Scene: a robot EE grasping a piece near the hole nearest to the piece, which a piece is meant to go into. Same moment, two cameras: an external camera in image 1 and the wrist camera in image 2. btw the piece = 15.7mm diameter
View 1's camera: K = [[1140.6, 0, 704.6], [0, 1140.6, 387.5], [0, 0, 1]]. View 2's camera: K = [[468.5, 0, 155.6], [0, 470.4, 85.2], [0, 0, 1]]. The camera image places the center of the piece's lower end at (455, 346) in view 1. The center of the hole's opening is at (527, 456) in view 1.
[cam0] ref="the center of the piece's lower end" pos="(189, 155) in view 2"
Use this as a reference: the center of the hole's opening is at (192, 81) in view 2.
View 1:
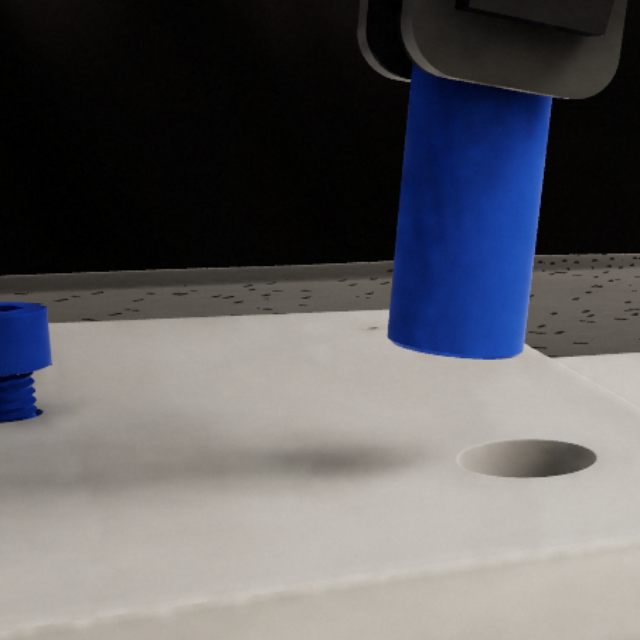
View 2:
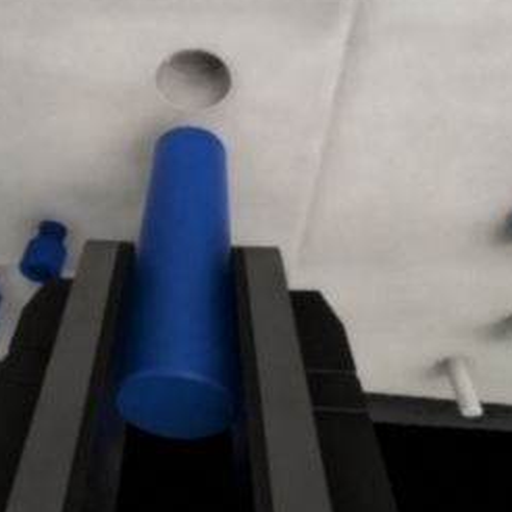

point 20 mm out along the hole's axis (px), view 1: (527, 296)
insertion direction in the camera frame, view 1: [-0.03, 0.97, 0.22]
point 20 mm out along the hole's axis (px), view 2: (188, 144)
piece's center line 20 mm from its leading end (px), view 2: (185, 227)
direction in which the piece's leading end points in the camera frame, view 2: [0.10, -0.51, 0.86]
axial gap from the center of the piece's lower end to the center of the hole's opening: 14 mm
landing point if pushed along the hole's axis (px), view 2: (192, 111)
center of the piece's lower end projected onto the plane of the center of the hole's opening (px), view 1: (457, 463)
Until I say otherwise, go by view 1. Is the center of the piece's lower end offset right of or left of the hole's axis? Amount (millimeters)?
8 mm left
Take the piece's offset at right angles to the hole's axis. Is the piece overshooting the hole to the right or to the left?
left
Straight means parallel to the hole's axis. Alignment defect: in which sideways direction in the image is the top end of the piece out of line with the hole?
Right
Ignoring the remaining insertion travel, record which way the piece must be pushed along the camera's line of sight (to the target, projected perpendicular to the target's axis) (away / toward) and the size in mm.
Away, 2 mm
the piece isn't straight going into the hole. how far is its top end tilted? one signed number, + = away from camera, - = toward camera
+2°
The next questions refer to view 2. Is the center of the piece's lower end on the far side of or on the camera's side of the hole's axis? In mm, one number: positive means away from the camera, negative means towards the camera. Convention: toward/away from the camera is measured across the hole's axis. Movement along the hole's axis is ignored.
+9
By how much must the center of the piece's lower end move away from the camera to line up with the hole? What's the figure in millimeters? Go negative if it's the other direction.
-9
